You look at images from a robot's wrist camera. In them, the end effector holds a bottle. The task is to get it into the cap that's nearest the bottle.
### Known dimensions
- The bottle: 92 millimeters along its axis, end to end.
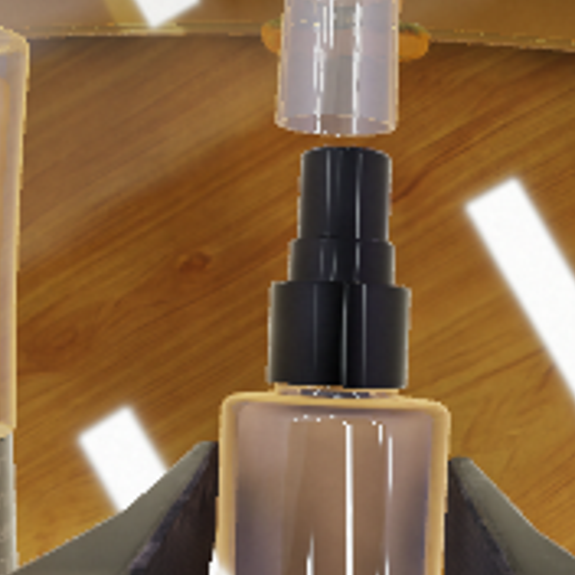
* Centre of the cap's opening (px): (335, 125)
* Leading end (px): (346, 154)
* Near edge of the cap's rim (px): (336, 115)
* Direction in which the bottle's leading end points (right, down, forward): [0.04, -1.00, 0.00]
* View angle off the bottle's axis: 77.6°
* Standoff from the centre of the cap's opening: 4 mm
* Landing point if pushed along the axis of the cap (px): (347, 128)
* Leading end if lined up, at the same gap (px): (334, 152)
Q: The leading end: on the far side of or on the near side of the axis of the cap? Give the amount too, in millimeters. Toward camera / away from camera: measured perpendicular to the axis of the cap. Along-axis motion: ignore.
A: Unclear from this view: probably between 9 mm to the near side and 4 mm to the far side. A closer look or another angle would help.
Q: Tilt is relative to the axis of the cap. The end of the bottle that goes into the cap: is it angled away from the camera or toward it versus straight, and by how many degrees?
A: Away from the camera, 4.3°
